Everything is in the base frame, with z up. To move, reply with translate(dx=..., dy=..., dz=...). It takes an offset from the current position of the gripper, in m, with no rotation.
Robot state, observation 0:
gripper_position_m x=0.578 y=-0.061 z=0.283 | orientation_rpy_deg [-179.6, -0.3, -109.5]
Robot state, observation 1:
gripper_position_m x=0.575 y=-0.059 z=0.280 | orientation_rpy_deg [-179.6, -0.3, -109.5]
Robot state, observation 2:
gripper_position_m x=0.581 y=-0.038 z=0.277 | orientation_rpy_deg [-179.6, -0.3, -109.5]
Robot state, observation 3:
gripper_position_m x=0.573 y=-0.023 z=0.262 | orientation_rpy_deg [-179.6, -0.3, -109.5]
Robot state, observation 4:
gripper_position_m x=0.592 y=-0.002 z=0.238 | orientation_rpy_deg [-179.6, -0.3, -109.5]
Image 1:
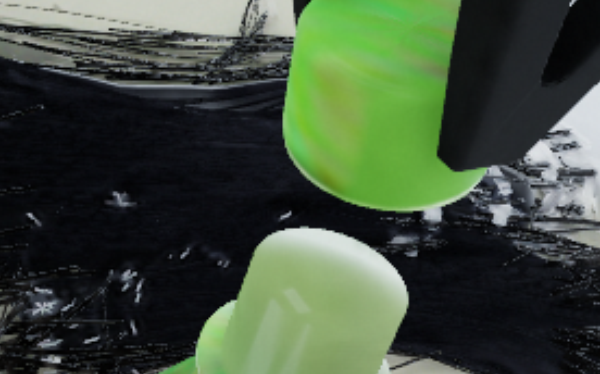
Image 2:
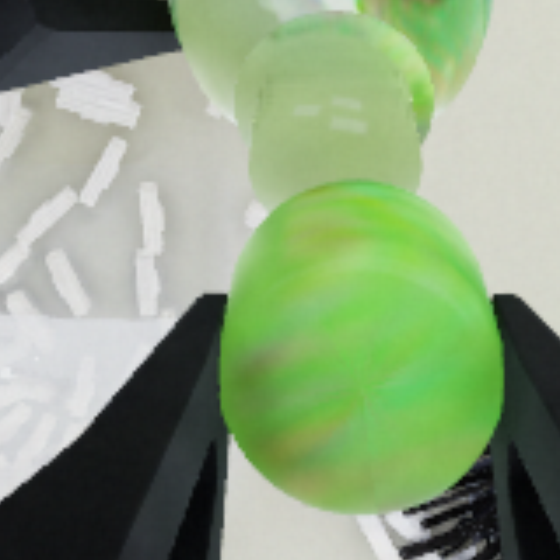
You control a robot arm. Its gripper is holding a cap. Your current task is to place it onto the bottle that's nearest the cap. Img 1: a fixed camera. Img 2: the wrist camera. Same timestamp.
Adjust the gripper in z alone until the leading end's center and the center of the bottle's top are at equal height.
translate(dx=0.000, dy=0.000, dz=-0.023)

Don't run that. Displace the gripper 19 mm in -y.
translate(dx=0.000, dy=-0.019, dz=0.000)
